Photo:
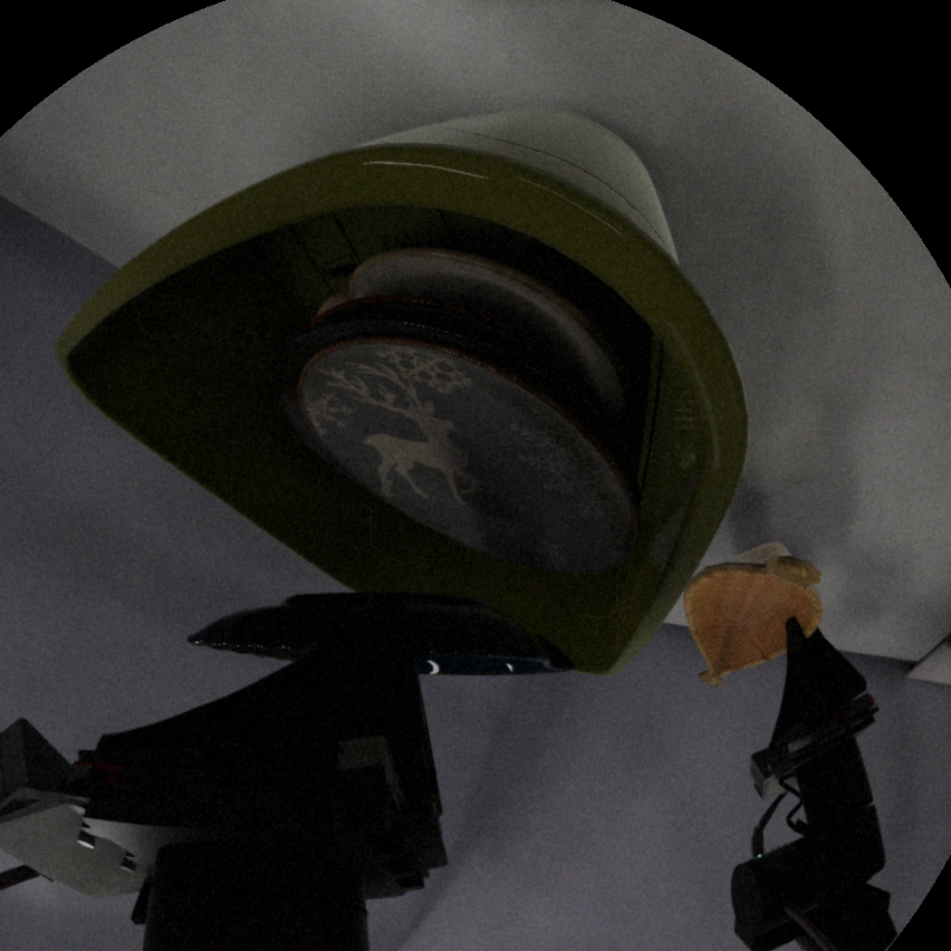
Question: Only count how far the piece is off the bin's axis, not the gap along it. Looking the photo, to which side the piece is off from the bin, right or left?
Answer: Right
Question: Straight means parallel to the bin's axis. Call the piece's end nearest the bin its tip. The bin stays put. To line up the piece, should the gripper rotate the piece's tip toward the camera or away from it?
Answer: Rotate the tip 5° toward the camera.
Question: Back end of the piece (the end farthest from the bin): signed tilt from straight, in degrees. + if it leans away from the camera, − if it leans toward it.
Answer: -5°
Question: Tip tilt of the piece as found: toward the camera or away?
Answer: As found, the tip is tilted 5° away from the camera.
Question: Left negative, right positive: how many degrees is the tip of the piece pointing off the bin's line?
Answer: -20°
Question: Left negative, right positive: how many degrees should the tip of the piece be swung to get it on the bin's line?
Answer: 20°
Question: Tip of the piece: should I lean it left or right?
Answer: Right.
